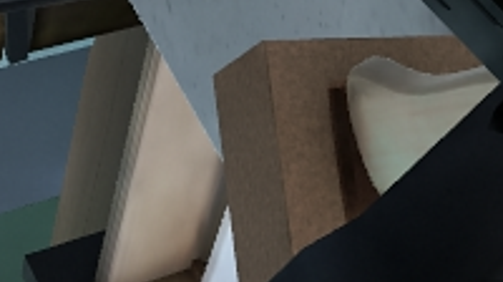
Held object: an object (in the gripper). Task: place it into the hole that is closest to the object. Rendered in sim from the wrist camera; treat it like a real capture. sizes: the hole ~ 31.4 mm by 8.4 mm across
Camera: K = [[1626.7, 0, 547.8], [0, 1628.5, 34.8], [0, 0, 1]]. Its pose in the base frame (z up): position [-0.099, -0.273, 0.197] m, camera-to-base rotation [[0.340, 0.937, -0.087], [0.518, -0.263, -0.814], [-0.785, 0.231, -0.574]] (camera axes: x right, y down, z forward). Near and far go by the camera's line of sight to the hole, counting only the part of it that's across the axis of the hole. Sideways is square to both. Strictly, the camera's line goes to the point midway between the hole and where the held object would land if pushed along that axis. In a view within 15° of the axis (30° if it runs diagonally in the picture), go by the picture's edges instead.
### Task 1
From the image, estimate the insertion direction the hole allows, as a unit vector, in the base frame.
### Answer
[0.00, -1.00, 0.00]
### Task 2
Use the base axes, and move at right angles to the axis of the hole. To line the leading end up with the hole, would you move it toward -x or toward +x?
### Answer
+x
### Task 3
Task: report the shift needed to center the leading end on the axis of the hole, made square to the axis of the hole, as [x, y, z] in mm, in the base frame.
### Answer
[2.8, 0.0, 0.6]
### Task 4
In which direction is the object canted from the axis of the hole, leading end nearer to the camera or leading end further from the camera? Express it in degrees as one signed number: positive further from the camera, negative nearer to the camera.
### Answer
12
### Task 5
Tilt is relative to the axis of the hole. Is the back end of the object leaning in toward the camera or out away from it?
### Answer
toward
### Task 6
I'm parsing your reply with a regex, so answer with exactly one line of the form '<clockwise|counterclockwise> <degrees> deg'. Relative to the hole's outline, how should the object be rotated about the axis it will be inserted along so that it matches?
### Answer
clockwise 15 deg
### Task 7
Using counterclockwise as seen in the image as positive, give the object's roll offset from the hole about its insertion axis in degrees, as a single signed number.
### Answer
15
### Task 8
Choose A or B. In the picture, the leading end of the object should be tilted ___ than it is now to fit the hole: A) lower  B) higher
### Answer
A
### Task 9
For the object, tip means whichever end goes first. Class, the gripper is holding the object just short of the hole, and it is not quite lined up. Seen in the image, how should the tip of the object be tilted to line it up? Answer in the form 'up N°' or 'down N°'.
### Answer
down 10°
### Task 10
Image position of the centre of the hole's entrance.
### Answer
(355, 153)
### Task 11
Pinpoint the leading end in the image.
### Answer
(366, 132)
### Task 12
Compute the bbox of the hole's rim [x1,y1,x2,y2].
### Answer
[328, 75, 382, 234]
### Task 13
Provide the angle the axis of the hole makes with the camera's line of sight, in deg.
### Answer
28
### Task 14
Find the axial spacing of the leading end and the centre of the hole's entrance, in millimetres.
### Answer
6.4
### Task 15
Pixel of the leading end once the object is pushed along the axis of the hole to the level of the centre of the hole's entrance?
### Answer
(352, 139)
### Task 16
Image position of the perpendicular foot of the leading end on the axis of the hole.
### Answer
(369, 146)
